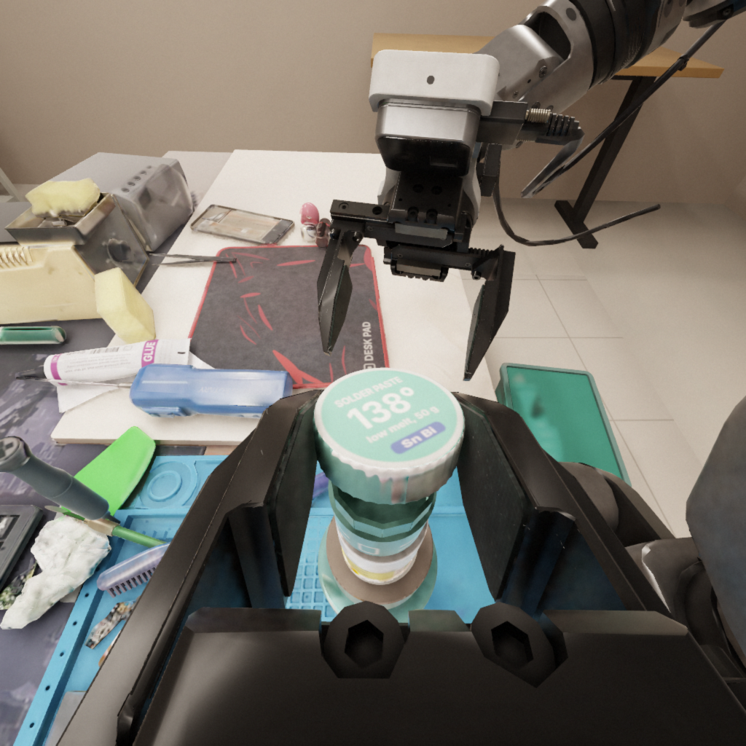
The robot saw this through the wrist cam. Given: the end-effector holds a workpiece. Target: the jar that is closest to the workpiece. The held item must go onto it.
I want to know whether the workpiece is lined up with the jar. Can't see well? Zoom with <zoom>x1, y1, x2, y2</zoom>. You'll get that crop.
<zoom>240, 320, 500, 580</zoom>
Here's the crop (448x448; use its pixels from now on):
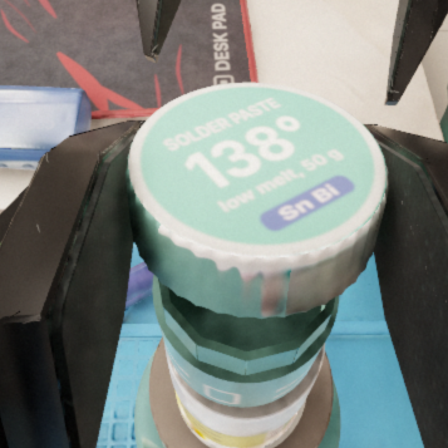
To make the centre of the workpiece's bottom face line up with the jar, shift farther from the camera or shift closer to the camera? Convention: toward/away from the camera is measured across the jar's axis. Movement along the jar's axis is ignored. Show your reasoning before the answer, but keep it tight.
Leading end at (253,212), jar at (247,262)
Gap along the axis ≈ 15.3 mm
Pushed straight on, it lands at (248,253)
Its miss has a component of 9.0 px farther from the camera
Scale that way ≈ 5.4 px/mm
Offset = 9.0 / 5.4 = 1.7 mm
Answer: closer
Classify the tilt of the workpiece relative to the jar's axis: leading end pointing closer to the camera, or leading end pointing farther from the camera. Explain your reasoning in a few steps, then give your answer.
Leading end at (253,212)
10 mm back along its center line: (256,164)
If it were straight, that would be at (256,179)
The difference has a component of 15.4 px farther from the camera
At about 5.9 px/mm, that's 15.4 / 5.9 = 2.6 mm
Its tail end leans asin(2.6 / 10) = 15° that way, so its leading end points closer to the camera
Answer: closer
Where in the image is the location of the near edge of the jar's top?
(237,360)
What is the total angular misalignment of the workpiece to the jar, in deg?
15°
